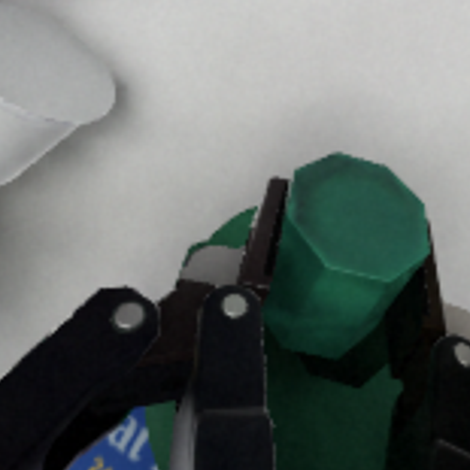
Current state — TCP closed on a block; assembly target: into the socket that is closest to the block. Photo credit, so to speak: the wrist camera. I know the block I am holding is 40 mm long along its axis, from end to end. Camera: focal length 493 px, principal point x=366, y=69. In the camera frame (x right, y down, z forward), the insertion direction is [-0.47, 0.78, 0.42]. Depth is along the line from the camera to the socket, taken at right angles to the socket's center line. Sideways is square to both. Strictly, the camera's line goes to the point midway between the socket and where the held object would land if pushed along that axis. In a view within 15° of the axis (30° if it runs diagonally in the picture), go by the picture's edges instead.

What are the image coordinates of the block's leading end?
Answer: x=316, y=290

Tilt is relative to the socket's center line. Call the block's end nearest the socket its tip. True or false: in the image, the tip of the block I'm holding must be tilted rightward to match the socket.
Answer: False

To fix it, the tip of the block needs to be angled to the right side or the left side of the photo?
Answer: It needs to be angled to the left side.

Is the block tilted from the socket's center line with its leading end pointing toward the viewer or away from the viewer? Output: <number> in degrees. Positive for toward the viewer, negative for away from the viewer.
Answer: -8

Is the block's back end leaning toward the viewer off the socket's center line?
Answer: Yes

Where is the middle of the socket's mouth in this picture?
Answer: x=336, y=318

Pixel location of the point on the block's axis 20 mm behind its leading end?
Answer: x=336, y=251

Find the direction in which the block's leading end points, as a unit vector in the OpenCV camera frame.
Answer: [-0.34, 0.78, 0.53]

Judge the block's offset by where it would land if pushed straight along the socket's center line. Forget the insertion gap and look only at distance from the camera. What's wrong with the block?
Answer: Too close to the camera.

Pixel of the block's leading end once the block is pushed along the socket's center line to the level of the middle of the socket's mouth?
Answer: x=302, y=310

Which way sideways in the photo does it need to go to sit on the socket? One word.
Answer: right

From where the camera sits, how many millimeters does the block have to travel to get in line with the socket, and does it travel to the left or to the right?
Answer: 9.9 mm, to the right
